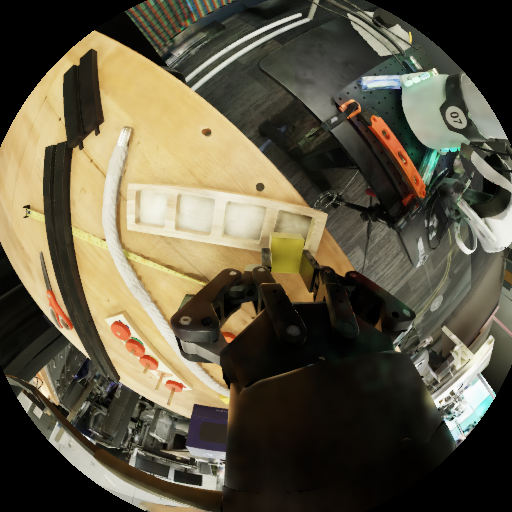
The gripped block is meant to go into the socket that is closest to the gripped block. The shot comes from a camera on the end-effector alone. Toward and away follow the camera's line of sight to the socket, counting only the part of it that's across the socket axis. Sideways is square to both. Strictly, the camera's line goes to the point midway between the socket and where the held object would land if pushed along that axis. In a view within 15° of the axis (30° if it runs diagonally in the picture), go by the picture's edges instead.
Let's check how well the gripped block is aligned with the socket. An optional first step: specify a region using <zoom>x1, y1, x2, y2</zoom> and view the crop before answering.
<zoom>210, 180, 350, 320</zoom>
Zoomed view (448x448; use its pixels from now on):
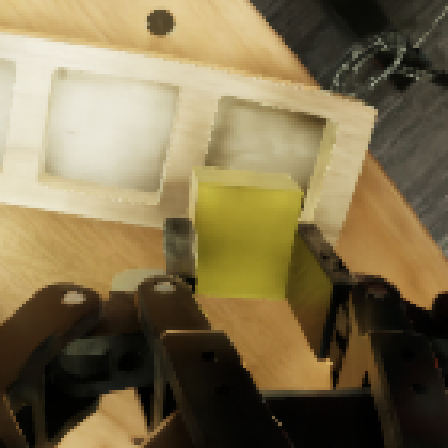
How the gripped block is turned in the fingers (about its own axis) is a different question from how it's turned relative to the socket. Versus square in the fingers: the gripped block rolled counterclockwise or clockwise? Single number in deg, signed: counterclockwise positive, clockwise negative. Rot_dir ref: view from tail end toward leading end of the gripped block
-2
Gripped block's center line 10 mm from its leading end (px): (240, 235)
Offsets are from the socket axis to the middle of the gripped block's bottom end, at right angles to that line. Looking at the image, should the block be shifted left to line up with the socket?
No
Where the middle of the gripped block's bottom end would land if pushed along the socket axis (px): (225, 202)
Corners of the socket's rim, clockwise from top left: (219, 93), (339, 121), (307, 232), (192, 211)
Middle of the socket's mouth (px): (266, 166)
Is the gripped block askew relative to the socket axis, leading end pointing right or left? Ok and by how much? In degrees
1° left
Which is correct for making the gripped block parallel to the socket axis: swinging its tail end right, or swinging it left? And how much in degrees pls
1° left
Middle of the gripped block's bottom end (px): (234, 223)
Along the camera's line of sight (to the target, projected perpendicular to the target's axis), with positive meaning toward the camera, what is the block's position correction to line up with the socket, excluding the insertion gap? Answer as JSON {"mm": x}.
{"mm": 3.7}
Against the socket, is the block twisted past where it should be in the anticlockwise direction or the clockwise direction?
anticlockwise
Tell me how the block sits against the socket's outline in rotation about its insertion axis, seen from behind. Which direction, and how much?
Counterclockwise, 7 degrees
